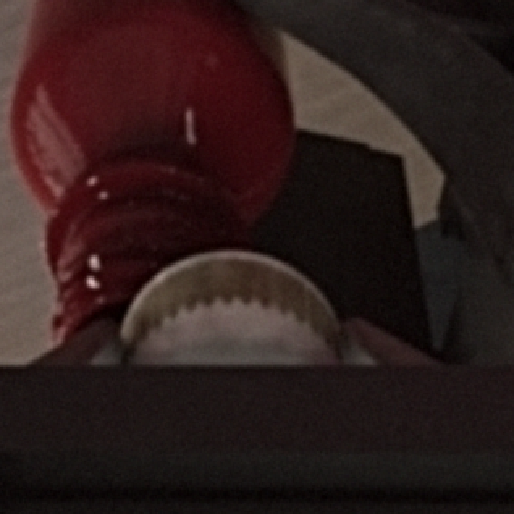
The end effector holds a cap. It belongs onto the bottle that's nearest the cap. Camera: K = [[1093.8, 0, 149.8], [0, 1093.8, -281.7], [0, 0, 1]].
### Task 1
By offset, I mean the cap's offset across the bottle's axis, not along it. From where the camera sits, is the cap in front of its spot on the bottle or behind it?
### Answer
in front
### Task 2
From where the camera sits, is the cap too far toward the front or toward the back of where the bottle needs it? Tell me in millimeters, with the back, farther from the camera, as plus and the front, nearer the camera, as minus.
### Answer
-8.8 mm
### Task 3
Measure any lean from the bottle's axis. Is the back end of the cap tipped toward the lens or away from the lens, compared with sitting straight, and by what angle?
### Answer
Toward the lens, 12.1°
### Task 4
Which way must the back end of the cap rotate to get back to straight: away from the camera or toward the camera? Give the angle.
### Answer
Away from the camera, 12.1°
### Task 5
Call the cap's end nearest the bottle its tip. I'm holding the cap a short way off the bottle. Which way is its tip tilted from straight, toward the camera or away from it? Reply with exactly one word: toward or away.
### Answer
away
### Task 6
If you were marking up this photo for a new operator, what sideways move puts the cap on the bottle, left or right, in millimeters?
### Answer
Left, 12.4 mm
